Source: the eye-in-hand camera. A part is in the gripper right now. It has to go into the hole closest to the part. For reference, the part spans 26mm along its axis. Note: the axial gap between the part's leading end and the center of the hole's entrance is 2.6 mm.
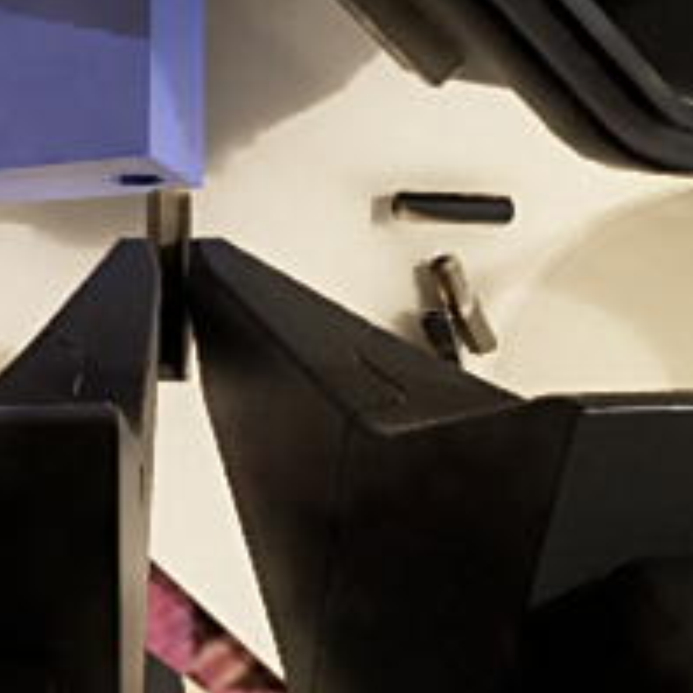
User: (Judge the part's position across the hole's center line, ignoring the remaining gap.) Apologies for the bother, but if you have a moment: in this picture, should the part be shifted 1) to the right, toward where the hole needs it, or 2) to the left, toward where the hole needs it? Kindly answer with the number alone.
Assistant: 2

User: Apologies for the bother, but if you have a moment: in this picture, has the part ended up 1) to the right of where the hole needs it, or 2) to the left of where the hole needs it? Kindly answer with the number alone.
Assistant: 1

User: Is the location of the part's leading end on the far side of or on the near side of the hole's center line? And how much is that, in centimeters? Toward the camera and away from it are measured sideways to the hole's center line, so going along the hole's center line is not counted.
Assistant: Unclear from this view: probably between 0.9 cm to the near side and 0.1 cm to the far side. A closer look or another angle would help.

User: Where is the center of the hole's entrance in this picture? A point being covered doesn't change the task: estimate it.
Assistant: (136, 180)

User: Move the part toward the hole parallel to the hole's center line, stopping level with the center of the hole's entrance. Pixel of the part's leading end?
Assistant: (169, 173)

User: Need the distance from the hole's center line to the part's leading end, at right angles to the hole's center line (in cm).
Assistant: 0.6 cm
